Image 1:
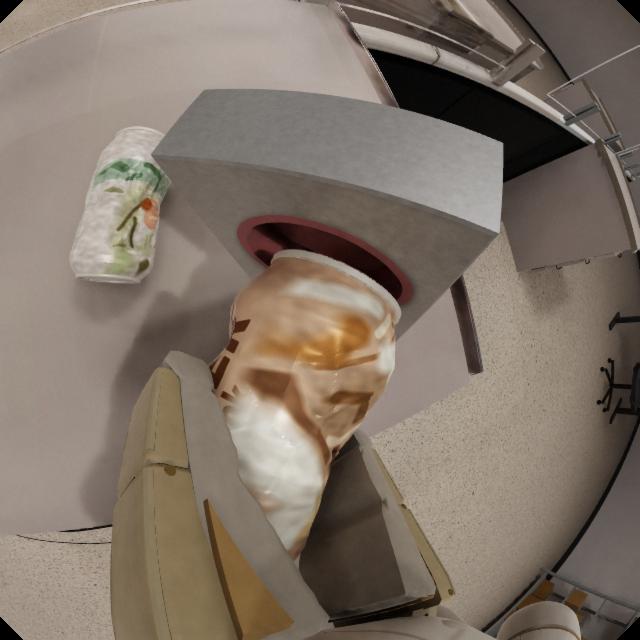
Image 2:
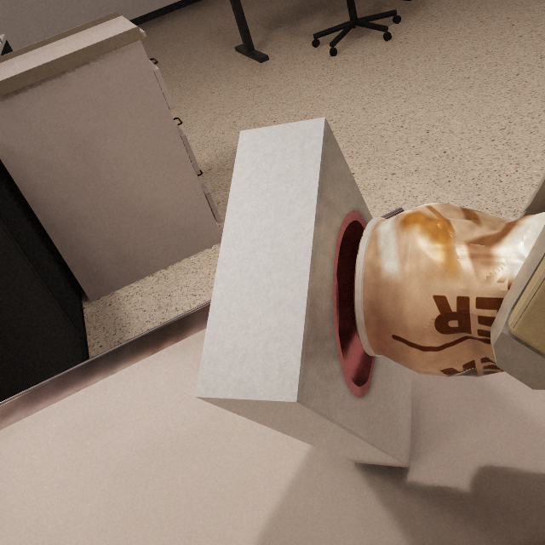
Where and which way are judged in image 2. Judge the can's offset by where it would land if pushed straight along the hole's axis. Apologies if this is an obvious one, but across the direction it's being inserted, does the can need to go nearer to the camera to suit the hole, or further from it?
nearer
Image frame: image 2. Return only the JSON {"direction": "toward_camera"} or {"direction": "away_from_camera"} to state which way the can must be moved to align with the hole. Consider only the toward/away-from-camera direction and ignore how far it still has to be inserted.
{"direction": "toward_camera"}
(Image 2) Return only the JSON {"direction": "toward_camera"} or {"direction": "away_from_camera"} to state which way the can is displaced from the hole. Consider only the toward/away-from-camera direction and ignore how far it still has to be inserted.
{"direction": "away_from_camera"}
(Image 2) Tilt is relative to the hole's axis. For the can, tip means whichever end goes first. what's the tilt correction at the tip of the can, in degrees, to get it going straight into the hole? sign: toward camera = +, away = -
+3°
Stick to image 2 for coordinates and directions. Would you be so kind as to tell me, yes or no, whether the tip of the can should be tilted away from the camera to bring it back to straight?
No
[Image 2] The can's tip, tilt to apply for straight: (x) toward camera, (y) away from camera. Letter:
x
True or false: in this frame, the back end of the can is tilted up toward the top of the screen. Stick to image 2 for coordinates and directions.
False
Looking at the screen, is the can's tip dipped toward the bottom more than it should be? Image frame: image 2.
No
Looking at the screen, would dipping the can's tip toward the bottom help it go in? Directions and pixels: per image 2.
Yes
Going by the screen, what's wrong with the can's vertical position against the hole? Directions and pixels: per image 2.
It's high
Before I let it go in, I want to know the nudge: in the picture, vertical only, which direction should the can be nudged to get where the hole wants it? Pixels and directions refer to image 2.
Down
